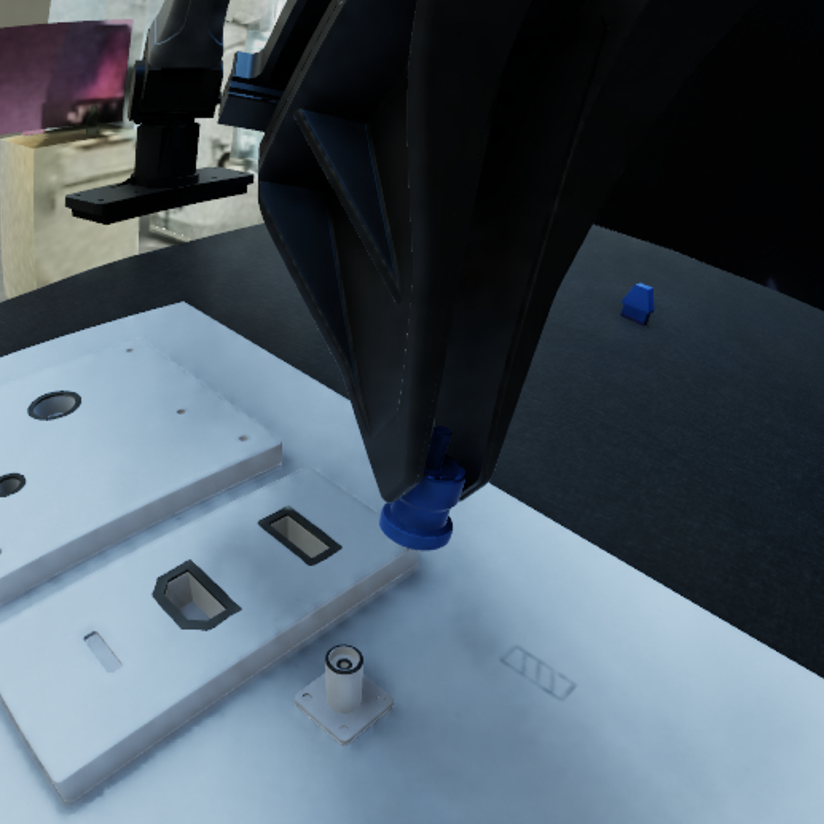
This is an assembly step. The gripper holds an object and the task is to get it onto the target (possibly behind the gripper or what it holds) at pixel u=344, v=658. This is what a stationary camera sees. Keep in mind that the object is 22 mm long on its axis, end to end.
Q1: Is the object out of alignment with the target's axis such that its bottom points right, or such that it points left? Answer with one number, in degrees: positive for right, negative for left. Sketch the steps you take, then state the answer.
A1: Bottom at (414, 530)
20 mm back along its center line: (439, 440)
If it were straight, that would be at (426, 445)
The difference has a component of 13.3 px right
At about 5.42 px/mm, that's 13.3 / 5.42 = 2.5 mm
Its tail end leans asin(2.5 / 20) = 7° that way, so its bottom points left
Answer: -7
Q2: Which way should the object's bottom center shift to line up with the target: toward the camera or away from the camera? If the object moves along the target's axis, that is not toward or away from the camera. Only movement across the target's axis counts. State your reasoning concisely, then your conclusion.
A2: Bottom at (414, 530), target at (344, 658)
Gap along the axis ≈ 29.9 mm
Pushed straight on, it lands at (401, 632)
Its miss has a component of 30.9 px away from the camera
Scale that way ≈ 3.38 px/mm
Offset = 30.9 / 3.38 = 9.1 mm
Answer: toward
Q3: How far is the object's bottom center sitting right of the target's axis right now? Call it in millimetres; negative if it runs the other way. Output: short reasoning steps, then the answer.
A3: Bottom at (414, 530), target at (344, 658)
Gap along the axis ≈ 29.9 mm
Pushed straight on, it lands at (401, 632)
Its miss has a component of 55.4 px right
Scale that way ≈ 4.46 px/mm
Offset = 55.4 / 4.46 = 12.4 mm
Answer: 12.4
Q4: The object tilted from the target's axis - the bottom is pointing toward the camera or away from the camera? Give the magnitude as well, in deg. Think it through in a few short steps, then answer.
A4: Bottom at (414, 530)
20 mm back along its center line: (439, 440)
If it were straight, that would be at (426, 445)
The difference has a component of 7.4 px away from the camera
At about 2.85 px/mm, that's 7.4 / 2.85 = 2.6 mm
Its tail end leans asin(2.6 / 20) = 7° that way, so its bottom points toward the camera
Answer: toward, 7°
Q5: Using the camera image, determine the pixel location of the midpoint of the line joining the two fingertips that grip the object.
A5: (441, 491)
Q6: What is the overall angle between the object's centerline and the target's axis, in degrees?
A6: 10°
